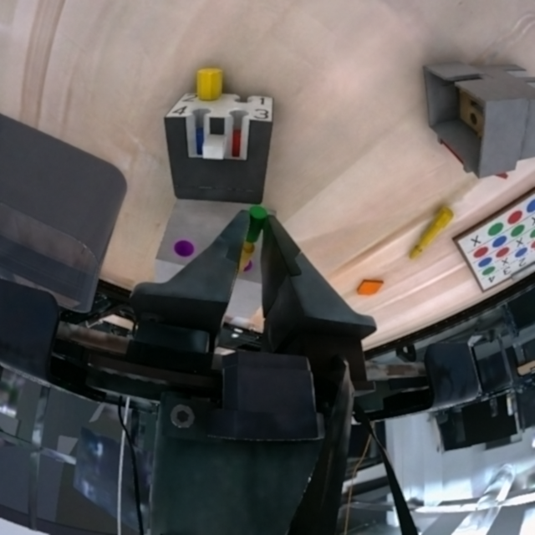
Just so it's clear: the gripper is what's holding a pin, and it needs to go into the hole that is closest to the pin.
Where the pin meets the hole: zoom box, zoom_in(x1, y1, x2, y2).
zoom_in(200, 210, 300, 310)
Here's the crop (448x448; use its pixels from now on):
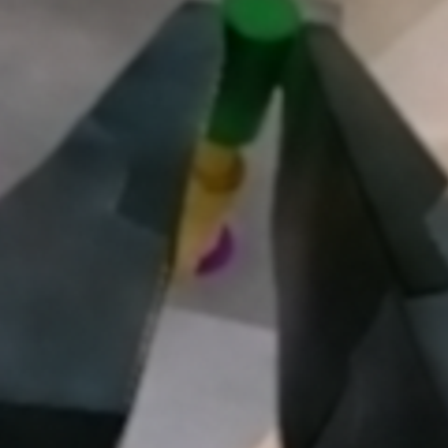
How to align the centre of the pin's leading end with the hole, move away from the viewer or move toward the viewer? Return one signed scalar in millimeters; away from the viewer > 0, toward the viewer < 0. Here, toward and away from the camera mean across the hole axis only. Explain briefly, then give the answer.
Leading end at (175, 280), hole at (190, 236)
Gap along the axis ≈ 0.8 mm
Pushed straight in, it lands at (174, 283)
Its miss has a component of 49.1 px toward the viewer
Scale that way ≈ 5.31 px/mm
Offset = 49.1 / 5.31 = 9.2 mm
=> 9.2
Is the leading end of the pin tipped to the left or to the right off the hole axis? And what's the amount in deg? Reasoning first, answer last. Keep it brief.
Leading end at (175, 280)
50 mm back along its center line: (250, 43)
If it were straight, that would be at (297, 59)
The difference has a component of 48.8 px to the left
At about 8.6 px/mm, that's 48.8 / 8.6 = 5.7 mm
Its rear end leans asin(5.7 / 50) = 7° that way, so its leading end points to the right
=> right, 7°
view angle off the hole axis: 38°
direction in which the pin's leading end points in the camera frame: [-0.25, 0.56, 0.79]
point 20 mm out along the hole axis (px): (231, 159)
